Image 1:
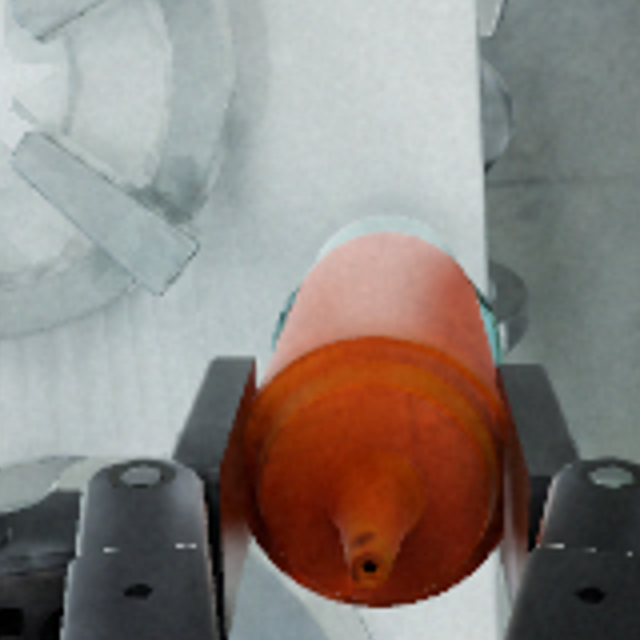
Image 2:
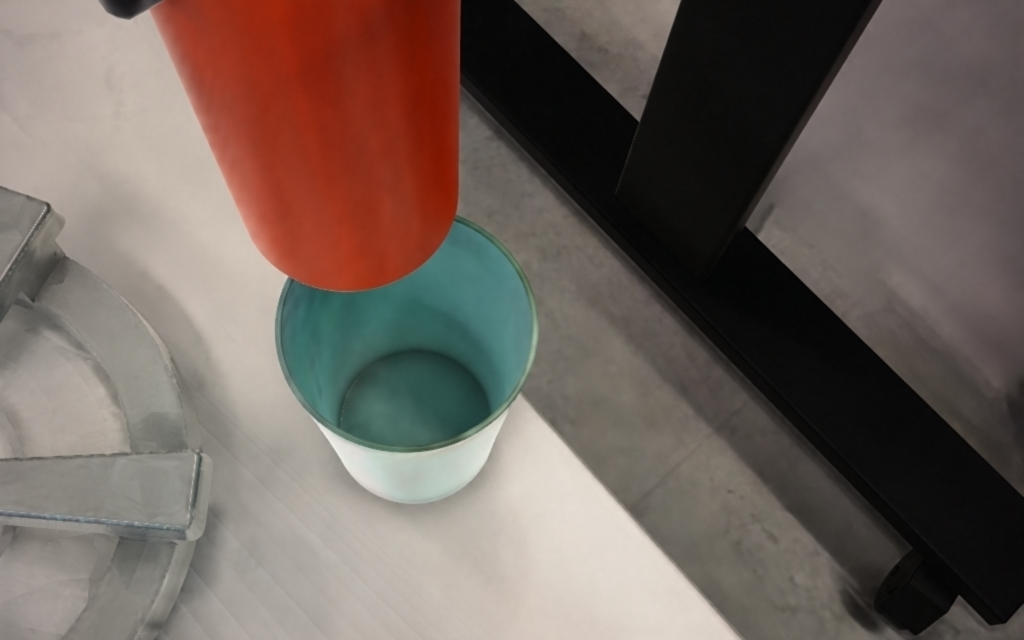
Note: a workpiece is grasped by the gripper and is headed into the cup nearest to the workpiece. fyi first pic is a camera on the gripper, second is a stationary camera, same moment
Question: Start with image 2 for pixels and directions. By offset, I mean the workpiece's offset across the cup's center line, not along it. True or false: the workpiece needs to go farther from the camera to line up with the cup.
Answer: False
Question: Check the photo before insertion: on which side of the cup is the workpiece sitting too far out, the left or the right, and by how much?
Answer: The left, 6.8 mm
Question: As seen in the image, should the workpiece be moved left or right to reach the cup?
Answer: Right
